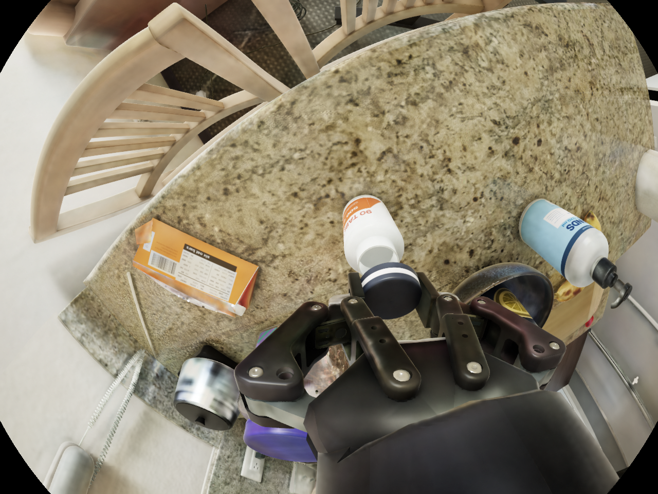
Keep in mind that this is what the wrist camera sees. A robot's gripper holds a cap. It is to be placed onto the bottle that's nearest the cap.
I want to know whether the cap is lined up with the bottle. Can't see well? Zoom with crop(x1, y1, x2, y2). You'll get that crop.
crop(350, 220, 450, 320)
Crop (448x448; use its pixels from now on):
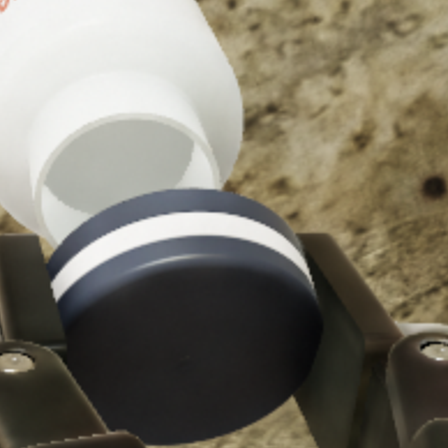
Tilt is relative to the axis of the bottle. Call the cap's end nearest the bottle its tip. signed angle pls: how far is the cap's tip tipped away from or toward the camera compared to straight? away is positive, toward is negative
-9.4°
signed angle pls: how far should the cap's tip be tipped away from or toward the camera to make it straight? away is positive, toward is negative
+9.4°
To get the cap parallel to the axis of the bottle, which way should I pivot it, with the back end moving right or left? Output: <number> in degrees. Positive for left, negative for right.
-3.3
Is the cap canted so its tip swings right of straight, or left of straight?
Right
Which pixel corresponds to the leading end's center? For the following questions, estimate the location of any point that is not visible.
(172, 289)
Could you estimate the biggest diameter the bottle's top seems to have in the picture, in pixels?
186 px
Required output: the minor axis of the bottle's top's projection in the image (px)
156 px
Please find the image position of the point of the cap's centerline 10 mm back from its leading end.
(181, 340)
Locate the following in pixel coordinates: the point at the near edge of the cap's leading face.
(144, 191)
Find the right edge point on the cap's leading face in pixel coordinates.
(303, 256)
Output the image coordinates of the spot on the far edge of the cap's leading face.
(194, 372)
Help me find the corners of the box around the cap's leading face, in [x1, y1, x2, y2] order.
[37, 185, 304, 377]
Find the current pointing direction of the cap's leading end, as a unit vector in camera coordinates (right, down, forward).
[0.03, -0.60, 0.80]
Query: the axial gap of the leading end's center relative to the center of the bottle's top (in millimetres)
28.1 mm
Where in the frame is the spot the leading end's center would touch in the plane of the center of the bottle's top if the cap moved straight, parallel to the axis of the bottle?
(143, 191)
